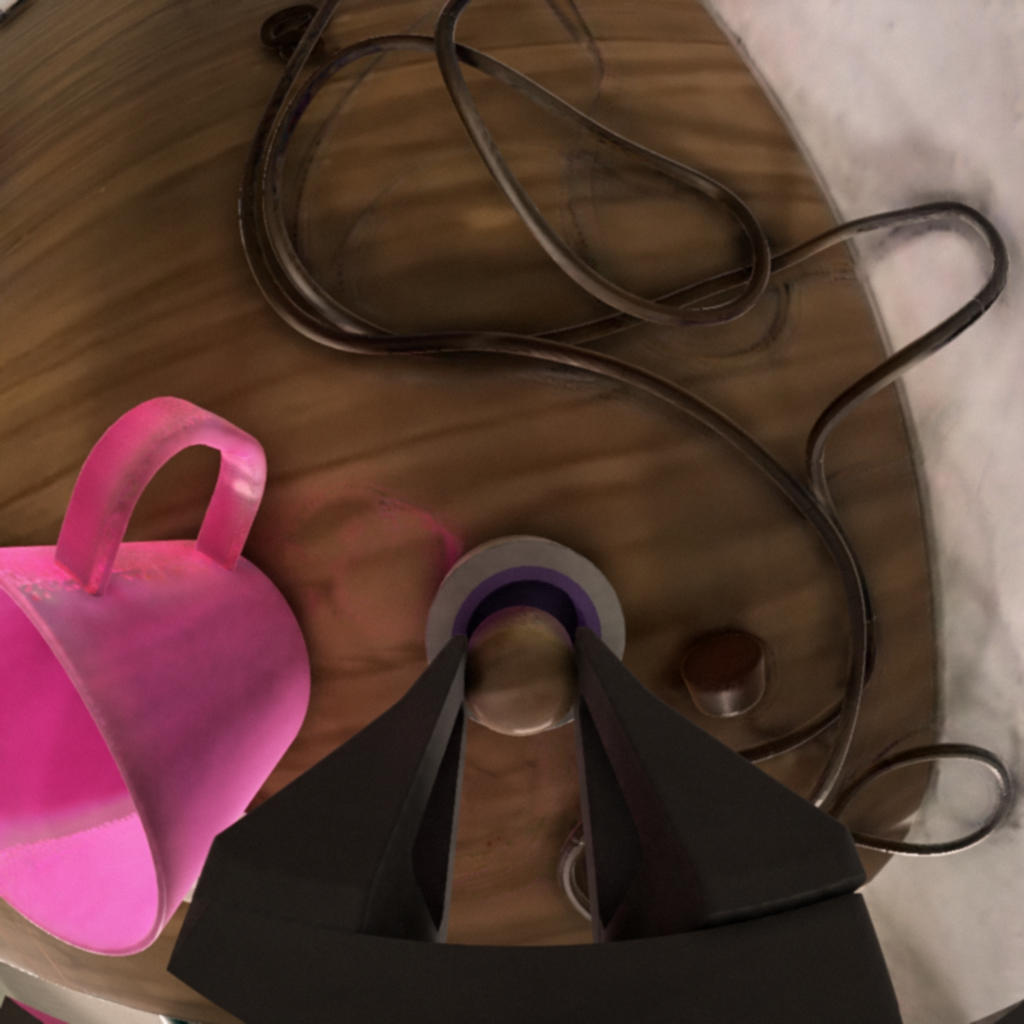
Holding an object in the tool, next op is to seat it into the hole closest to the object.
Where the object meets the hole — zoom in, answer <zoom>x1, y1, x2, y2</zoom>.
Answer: <zoom>420, 530, 680, 790</zoom>
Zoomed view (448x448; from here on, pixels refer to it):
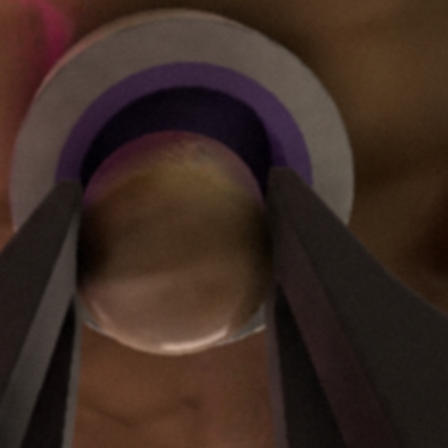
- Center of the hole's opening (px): (184, 192)
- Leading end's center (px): (171, 217)
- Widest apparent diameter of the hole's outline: 215 px
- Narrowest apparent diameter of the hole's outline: 203 px
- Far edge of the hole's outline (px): (213, 288)
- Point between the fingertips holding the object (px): (172, 211)
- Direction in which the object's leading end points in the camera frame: [0.00, -0.05, 1.00]
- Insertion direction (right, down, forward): [-0.06, -0.01, 1.00]
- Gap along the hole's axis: 2 mm
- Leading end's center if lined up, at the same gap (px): (185, 196)
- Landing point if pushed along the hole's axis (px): (170, 212)
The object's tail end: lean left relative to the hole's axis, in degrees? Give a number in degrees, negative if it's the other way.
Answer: 4
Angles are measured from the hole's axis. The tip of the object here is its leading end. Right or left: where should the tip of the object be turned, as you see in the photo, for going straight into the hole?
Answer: left
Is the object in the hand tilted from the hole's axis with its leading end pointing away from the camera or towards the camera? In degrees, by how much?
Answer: Towards, 1 degree
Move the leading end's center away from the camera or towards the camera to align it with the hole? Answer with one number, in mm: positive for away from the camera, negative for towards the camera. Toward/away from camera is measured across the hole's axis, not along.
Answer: -2
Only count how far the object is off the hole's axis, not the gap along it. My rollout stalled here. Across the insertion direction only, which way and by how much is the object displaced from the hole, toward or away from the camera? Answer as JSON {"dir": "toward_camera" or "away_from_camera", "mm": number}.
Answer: {"dir": "away_from_camera", "mm": 2}
